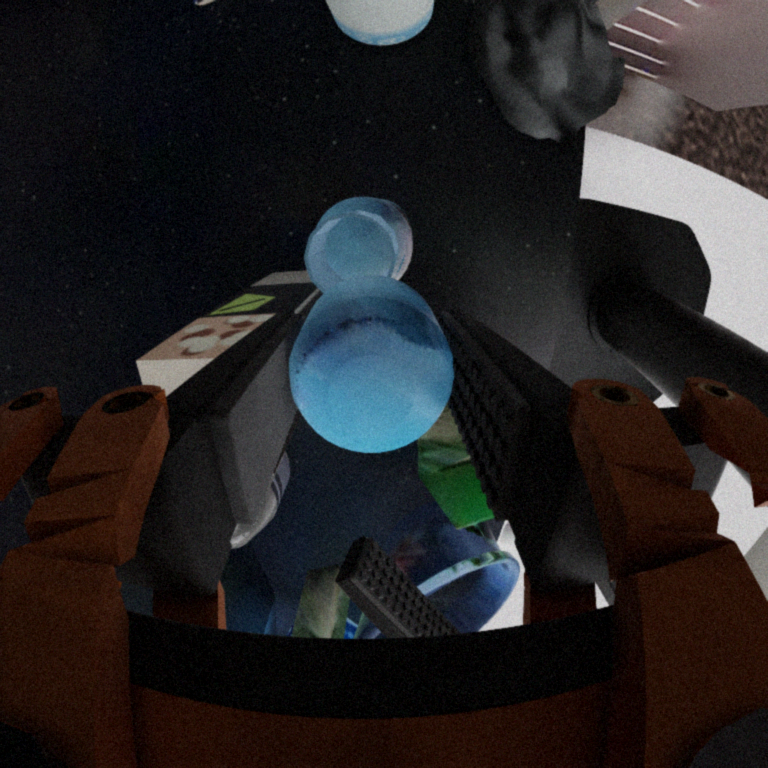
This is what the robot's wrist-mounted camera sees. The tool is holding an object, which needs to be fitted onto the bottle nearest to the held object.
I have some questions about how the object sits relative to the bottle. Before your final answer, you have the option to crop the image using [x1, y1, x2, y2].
[220, 180, 540, 500]
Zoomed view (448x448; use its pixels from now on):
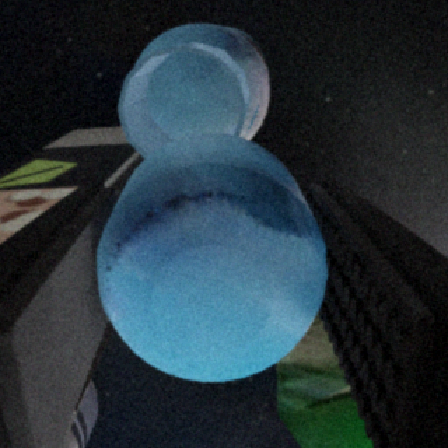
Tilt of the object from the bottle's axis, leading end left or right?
left
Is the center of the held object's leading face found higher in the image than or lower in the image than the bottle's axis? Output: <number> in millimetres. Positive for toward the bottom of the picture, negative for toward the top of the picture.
19
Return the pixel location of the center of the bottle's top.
(181, 109)
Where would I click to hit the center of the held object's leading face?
(211, 226)
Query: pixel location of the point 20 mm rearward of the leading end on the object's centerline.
(211, 267)
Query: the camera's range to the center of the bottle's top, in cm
13.9 cm
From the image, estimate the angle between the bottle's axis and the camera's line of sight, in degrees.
12
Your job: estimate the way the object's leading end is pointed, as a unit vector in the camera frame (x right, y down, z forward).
[-0.03, -0.44, 0.90]
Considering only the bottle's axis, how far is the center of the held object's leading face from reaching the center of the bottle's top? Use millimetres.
Hard to tell from nearly end-on: about 29 to 44 mm. A side view would settle it.
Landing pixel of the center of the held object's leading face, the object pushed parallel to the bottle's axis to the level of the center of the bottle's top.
(223, 183)
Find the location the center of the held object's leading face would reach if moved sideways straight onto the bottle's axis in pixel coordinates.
(156, 133)
